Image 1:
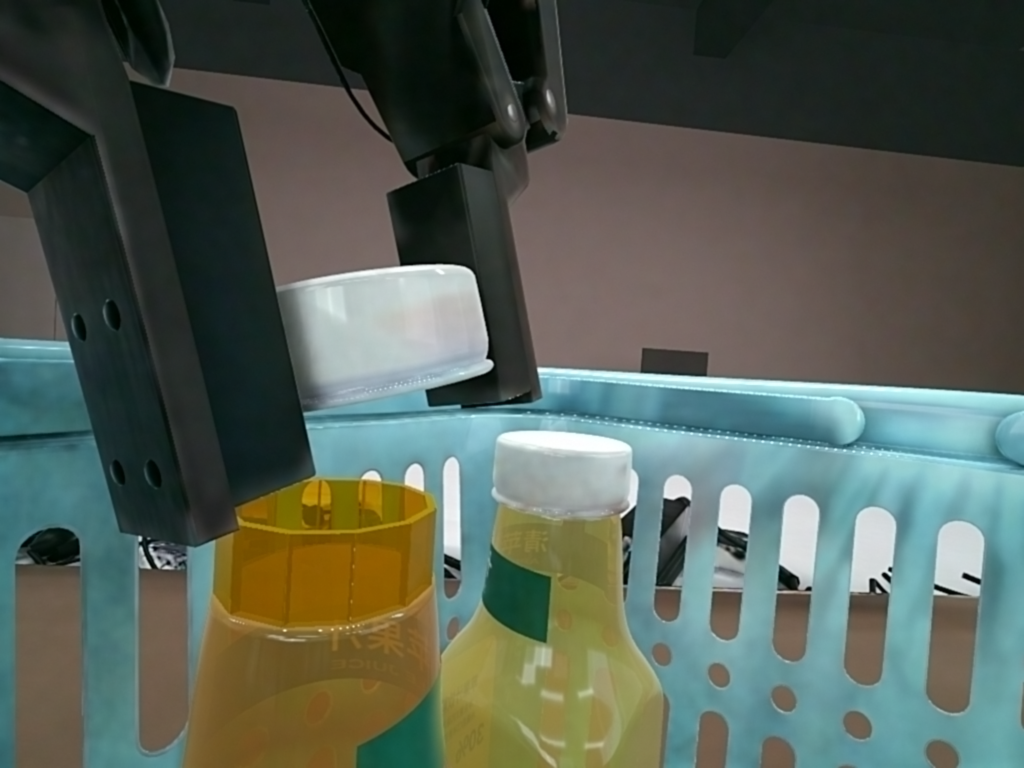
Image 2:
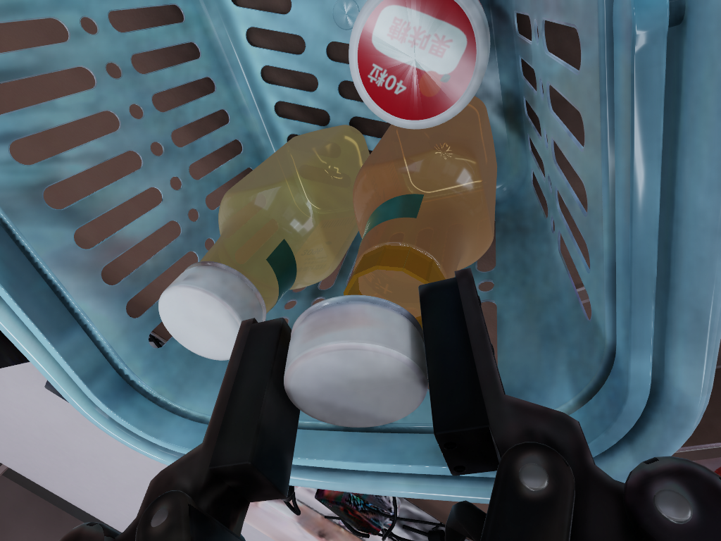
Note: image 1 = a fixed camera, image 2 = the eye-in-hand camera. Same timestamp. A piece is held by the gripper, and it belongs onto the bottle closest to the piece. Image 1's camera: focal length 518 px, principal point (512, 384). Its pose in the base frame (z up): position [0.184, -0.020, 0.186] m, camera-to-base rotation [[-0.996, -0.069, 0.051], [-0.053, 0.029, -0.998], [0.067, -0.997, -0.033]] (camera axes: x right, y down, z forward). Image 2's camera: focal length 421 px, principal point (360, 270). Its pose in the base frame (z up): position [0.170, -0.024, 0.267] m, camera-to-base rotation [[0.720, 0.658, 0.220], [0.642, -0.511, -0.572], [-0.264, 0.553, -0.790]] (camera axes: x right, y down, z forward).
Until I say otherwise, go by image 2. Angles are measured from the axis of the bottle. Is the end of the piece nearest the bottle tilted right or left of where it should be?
left

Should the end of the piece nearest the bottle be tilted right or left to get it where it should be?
right

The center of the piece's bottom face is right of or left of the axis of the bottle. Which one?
left

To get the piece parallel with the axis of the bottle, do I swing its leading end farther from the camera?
yes

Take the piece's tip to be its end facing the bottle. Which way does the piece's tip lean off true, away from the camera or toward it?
Toward

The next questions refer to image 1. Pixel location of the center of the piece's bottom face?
(379, 389)

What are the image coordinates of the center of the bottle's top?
(334, 500)

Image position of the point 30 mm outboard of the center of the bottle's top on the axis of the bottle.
(345, 315)

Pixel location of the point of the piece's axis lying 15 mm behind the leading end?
(361, 300)

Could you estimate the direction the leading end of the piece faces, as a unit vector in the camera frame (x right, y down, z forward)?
[0.18, 0.98, 0.11]

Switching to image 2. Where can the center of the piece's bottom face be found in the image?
(357, 341)

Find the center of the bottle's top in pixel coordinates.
(391, 307)

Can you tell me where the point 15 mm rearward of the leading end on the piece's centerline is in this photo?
(355, 385)

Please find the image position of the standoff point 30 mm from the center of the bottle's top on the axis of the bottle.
(368, 377)

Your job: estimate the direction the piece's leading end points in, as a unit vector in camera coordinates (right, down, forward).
[0.03, -0.65, 0.76]

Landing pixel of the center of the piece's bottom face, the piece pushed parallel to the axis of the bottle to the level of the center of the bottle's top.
(372, 303)

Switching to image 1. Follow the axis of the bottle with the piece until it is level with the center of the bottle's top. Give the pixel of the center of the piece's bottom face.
(373, 497)

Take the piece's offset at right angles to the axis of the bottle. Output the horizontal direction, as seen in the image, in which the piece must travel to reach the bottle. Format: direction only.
left

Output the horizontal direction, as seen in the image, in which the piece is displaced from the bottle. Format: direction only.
right
